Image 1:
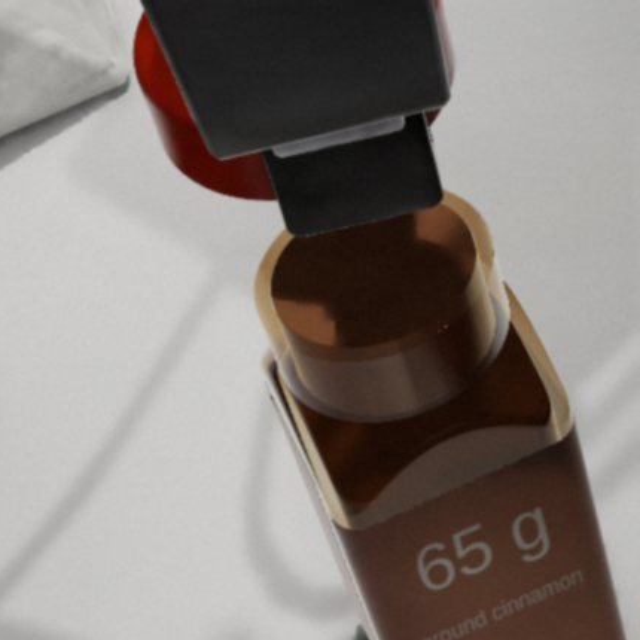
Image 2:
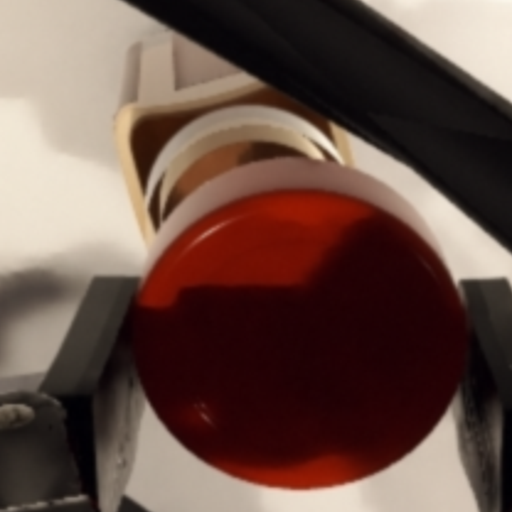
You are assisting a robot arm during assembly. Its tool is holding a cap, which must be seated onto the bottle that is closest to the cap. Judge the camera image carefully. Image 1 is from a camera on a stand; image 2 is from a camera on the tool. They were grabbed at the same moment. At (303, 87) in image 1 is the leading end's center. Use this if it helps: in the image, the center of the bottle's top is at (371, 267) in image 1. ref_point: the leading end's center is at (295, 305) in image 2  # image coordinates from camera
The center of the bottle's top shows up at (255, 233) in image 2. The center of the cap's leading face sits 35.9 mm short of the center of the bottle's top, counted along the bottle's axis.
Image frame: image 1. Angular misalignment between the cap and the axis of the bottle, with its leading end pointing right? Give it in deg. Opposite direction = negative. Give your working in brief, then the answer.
Leading end at (303, 87)
10 mm back along its center line: (287, 37)
If it were straight, that would be at (286, 34)
The difference has a component of 0.4 px right
At about 7.1 px/mm, that's 0.4 / 7.1 = 0.1 mm
Its tail end leans asin(0.1 / 10) = 1° that way, so its leading end points left
Answer: -1
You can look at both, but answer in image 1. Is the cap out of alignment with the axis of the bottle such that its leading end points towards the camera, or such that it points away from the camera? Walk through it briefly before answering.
If it were straight, the cap would be seen about 52° from end-on
It's seen about 47° from end-on
Its tail end leans 52 - 47 = 5° towards the camera, so its leading end points away from the camera
Answer: Away
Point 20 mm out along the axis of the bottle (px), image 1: (342, 176)
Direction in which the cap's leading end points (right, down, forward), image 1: [0.31, 0.61, 0.73]
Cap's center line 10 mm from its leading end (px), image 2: (297, 335)
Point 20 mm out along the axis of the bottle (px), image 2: (264, 275)
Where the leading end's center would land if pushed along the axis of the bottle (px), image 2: (274, 223)
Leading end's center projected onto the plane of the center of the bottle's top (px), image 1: (358, 256)
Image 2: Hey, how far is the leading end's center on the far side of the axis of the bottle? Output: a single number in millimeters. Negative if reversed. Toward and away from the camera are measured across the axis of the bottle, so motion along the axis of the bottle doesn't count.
-1.0
